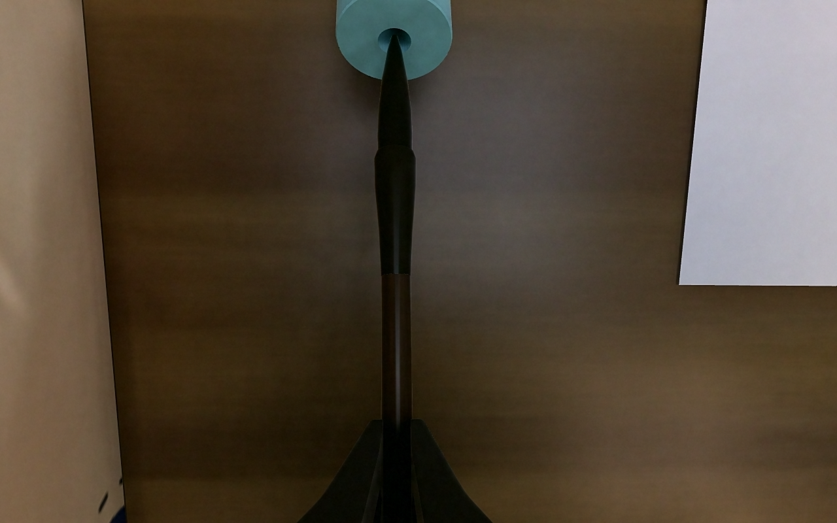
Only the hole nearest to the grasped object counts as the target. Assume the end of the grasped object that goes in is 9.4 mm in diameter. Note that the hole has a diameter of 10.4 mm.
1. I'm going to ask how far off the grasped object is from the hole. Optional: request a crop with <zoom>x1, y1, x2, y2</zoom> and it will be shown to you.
<zoom>300, 0, 480, 180</zoom>
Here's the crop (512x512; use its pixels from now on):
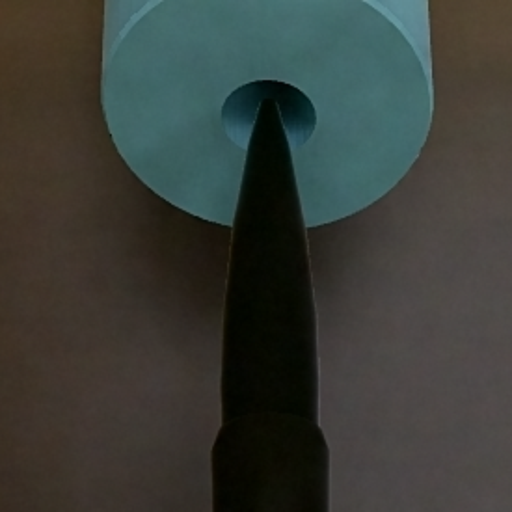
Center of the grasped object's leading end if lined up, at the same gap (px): x=268, y=132
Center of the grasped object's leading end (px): x=268, y=100
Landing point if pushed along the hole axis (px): x=268, y=85
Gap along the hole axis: 1.8 mm
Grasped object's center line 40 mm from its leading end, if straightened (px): x=271, y=437
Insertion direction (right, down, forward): [-0.02, -0.96, 0.28]
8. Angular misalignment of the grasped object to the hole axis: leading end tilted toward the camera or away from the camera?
Toward
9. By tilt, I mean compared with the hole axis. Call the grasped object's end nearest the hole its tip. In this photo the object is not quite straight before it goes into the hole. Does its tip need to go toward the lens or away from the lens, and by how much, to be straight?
Away from the lens, 5.2°
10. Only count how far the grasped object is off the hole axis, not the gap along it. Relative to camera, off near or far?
Near
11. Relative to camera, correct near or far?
Far
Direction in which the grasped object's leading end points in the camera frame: [-0.02, -0.98, 0.19]
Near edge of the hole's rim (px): x=268, y=79
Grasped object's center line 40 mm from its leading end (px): x=270, y=455
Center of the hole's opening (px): x=268, y=118
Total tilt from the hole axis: 5.2°
